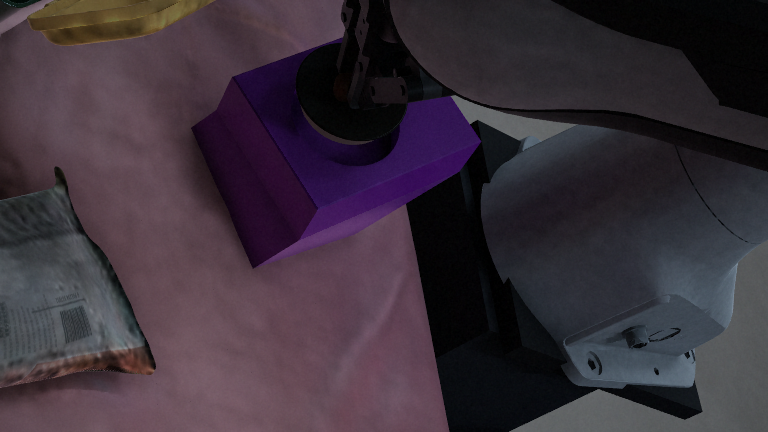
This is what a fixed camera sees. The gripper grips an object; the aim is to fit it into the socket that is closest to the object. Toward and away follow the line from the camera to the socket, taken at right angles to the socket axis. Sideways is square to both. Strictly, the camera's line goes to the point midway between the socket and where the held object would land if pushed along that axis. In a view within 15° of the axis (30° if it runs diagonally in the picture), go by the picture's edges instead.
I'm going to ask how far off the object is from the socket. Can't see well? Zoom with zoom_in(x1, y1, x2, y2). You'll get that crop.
zoom_in(240, 50, 440, 250)
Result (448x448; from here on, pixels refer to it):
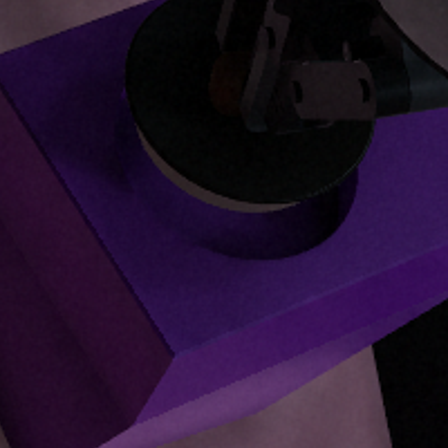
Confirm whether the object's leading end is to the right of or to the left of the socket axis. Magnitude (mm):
3.3 mm left
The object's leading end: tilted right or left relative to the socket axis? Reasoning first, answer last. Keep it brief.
Leading end at (237, 122)
10 mm back along its center line: (248, 99)
If it were straight, that would be at (250, 99)
The difference has a component of 2.2 px left
At about 4.32 px/mm, that's 2.2 / 4.32 = 0.5 mm
Its rear end leans asin(0.5 / 10) = 3° that way, so its leading end points right
=> right
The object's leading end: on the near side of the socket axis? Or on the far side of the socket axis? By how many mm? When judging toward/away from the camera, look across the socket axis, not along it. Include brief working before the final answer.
Leading end at (237, 122), socket at (237, 149)
Gap along the axis ≈ 12.5 mm
Pushed straight in, it lands at (220, 150)
Its miss has a component of 9.5 px to the near side
Scale that way ≈ 3.34 px/mm
Offset = 9.5 / 3.34 = 2.8 mm
=> 2.8 mm to the near side
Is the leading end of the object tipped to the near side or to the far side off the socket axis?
far side
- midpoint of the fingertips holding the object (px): (278, 63)
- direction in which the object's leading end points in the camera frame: [-0.27, 0.48, 0.84]
